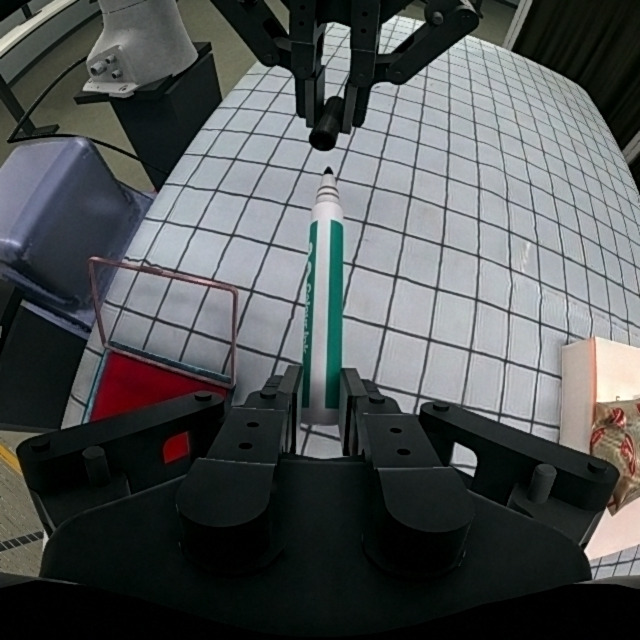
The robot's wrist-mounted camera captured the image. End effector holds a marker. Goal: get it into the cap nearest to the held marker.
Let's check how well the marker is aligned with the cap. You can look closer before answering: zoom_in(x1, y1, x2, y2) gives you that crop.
zoom_in(290, 110, 390, 210)
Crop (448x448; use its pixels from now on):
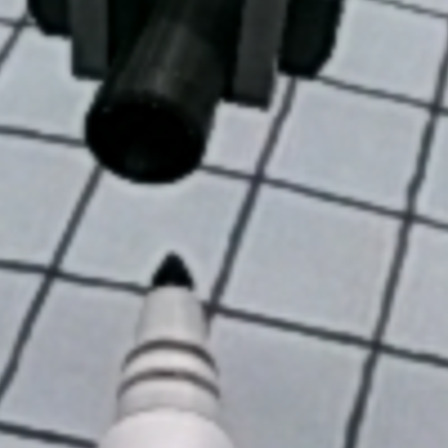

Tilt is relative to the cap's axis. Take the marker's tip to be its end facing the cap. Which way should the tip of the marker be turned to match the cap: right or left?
Right

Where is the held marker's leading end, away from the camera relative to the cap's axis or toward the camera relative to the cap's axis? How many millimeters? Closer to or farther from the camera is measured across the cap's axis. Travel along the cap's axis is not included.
Away, 2 mm
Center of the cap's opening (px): (143, 141)
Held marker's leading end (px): (173, 256)
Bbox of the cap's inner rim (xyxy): [94, 102, 192, 178]
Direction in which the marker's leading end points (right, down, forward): [0.04, -0.96, 0.29]
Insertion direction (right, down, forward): [0.22, -0.92, 0.33]
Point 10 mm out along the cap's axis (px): (125, 188)
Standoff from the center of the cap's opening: 17 mm
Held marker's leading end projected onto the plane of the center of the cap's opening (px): (201, 170)
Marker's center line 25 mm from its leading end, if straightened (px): (126, 402)
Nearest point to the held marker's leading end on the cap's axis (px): (111, 226)
